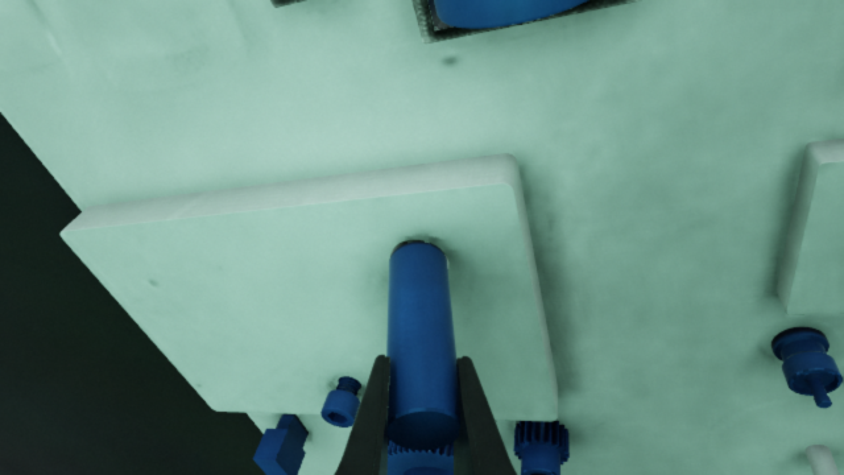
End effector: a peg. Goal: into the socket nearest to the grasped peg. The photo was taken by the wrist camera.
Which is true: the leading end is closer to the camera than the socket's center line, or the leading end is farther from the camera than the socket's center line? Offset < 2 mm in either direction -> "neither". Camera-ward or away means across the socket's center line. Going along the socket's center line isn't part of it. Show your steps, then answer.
Leading end at x=417, y=262, socket at x=419, y=262
Gap along the axis ≈ 4.4 mm
Pushed straight in, it lands at x=421, y=251
Its miss has a component of 10.9 px closer to the camera
Scale that way ≈ 2.52 px/mm
Offset = 10.9 / 2.52 = 4.3 mm
Answer: Closer

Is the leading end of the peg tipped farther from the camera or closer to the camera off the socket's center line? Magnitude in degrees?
4° farther

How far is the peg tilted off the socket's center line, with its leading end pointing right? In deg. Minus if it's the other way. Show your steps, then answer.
Leading end at x=417, y=262
50 mm back along its center line: x=424, y=431
If it were straight, that would be at x=370, y=429
The difference has a component of 52.3 px right
At about 4.92 px/mm, that's 52.3 / 4.92 = 10.6 mm
Its back end leans asin(10.6 / 50) = 12° that way, so its leading end points left
Answer: -12
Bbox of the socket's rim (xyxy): [390, 240, 448, 283]
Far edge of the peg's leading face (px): x=412, y=282
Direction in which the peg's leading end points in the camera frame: [-0.03, -0.65, 0.76]
